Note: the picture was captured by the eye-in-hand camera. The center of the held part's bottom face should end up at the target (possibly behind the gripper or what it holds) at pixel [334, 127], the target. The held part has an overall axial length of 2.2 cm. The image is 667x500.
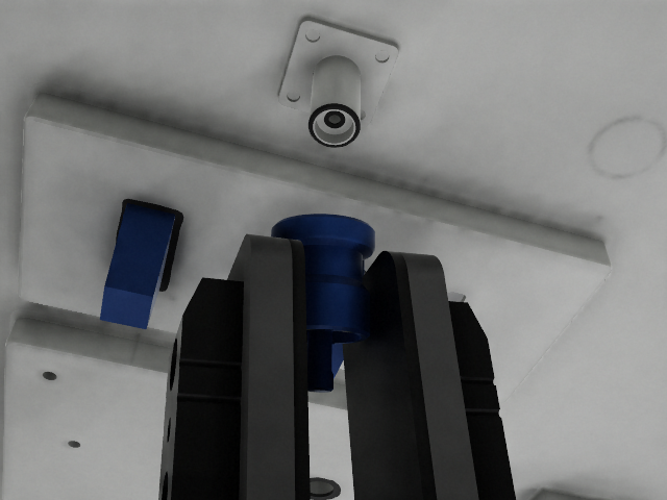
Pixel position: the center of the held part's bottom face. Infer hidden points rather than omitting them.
(323, 229)
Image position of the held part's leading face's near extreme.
(324, 212)
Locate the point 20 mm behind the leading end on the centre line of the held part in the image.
(319, 375)
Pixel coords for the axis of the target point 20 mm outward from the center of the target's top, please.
(330, 208)
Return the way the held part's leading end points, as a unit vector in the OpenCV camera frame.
[0.02, -0.96, 0.27]
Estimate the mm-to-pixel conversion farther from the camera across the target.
5.2
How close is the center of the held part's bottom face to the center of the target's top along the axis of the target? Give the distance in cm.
2.4 cm
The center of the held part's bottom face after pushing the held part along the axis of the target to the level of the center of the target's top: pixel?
(329, 128)
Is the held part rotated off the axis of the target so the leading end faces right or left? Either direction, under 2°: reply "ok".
ok
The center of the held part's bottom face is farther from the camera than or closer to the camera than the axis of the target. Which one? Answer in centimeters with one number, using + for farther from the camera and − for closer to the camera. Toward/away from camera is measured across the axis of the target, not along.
0.0
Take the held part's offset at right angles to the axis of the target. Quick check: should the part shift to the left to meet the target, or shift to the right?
It should shift to the right.
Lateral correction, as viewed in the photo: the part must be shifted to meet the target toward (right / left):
Right
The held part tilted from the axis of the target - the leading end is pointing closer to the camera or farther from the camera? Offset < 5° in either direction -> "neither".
closer
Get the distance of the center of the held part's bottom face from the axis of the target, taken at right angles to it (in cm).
0.1 cm
